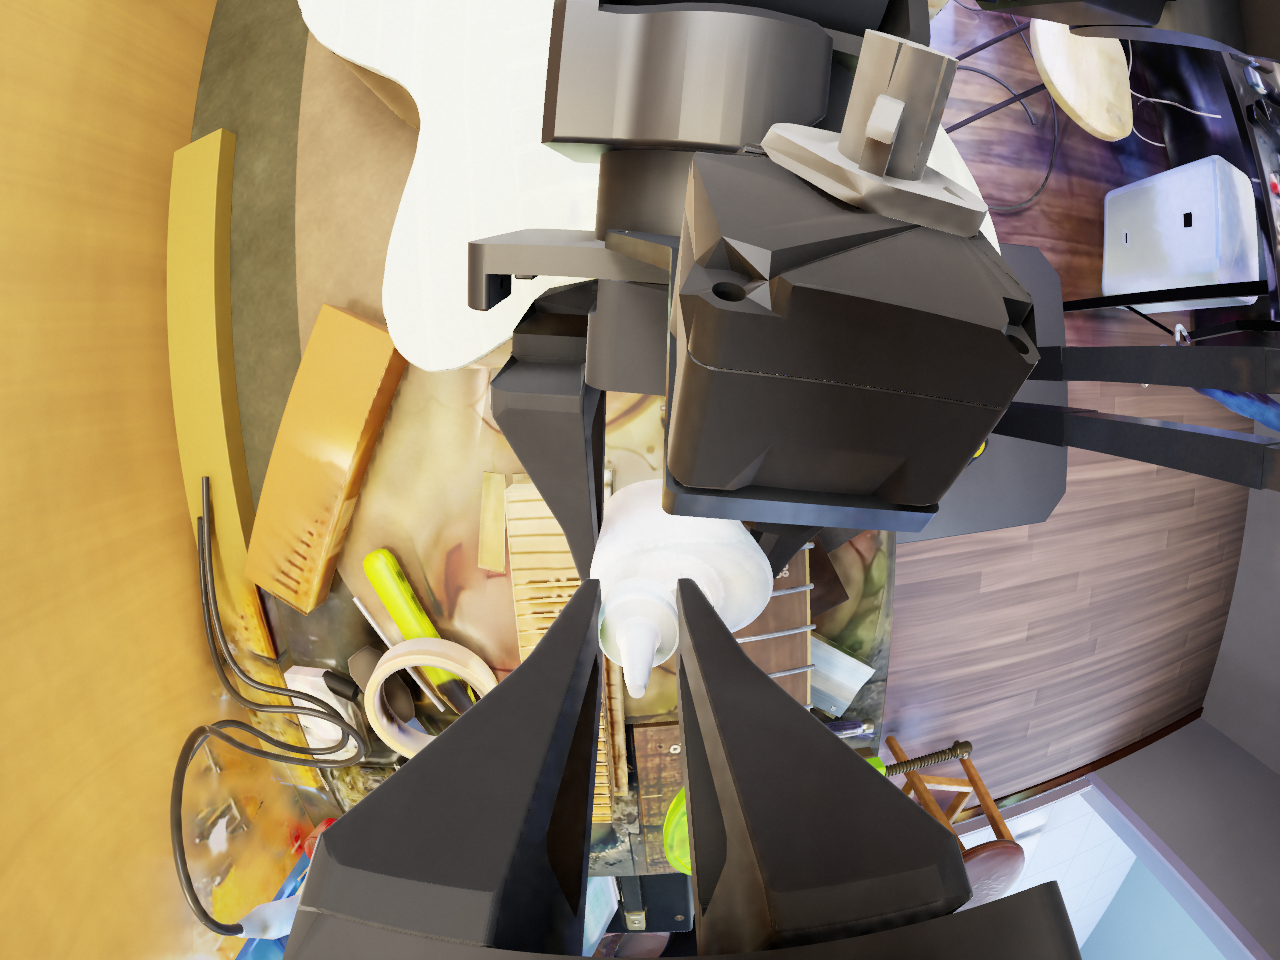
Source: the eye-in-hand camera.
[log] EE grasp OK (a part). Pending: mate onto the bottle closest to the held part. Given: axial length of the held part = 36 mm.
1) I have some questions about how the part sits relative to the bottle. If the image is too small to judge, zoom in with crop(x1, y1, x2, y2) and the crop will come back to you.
crop(550, 540, 770, 760)
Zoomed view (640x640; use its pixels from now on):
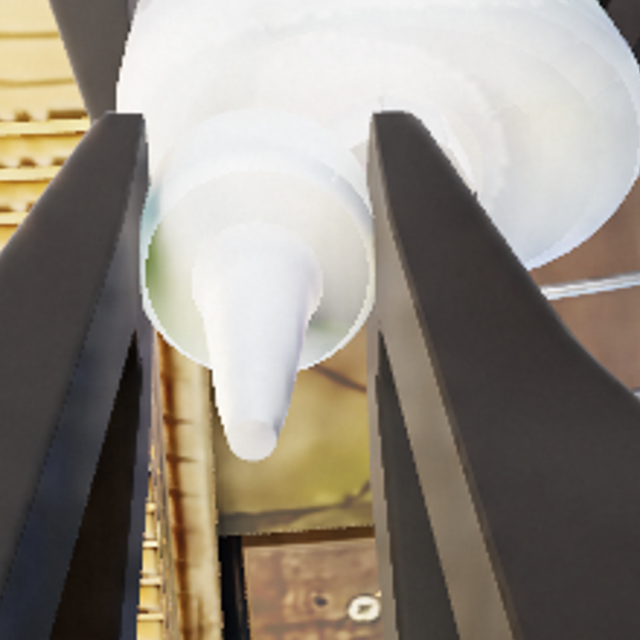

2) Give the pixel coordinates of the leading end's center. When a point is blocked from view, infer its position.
[258, 218]

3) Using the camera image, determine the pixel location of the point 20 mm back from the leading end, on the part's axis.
[255, 325]

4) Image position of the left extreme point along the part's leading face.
[144, 227]

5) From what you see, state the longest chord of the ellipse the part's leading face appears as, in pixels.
230

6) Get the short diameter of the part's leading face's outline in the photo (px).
214

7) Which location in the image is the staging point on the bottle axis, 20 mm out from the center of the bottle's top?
[418, 335]

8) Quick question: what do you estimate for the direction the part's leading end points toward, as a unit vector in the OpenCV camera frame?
[0.01, -0.09, 1.00]

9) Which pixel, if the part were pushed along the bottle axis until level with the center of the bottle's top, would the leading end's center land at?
[259, 202]

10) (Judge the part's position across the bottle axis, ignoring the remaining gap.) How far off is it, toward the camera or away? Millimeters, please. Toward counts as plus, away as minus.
+1.4 mm

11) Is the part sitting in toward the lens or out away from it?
in

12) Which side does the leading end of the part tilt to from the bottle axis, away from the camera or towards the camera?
away

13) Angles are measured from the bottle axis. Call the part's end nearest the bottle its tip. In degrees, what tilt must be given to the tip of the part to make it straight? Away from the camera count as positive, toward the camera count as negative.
-5°
